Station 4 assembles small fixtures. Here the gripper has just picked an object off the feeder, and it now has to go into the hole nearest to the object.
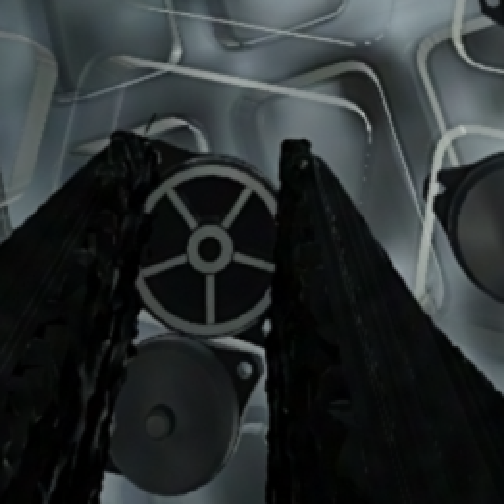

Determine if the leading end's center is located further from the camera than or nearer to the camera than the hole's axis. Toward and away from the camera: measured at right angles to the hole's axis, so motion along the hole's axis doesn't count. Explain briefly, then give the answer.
Leading end at (210, 237), hole at (208, 172)
Gap along the axis ≈ 13.6 mm
Pushed straight in, it lands at (239, 226)
Its miss has a component of 19.7 px nearer to the camera
Scale that way ≈ 7.27 px/mm
Offset = 19.7 / 7.27 = 2.7 mm
Final answer: nearer
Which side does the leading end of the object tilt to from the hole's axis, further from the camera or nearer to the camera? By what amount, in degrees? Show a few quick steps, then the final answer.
Leading end at (210, 237)
10 mm back along its center line: (209, 255)
If it were straight, that would be at (183, 248)
The difference has a component of 22.5 px nearer to the camera
At about 9.12 px/mm, that's 22.5 / 9.12 = 2.5 mm
Its back end leans asin(2.5 / 10) = 14° that way, so its leading end points further from the camera
Final answer: 14 deg further
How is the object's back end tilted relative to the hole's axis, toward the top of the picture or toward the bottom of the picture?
down
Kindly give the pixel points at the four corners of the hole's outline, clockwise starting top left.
(91, 46), (378, 102), (343, 317), (44, 238)
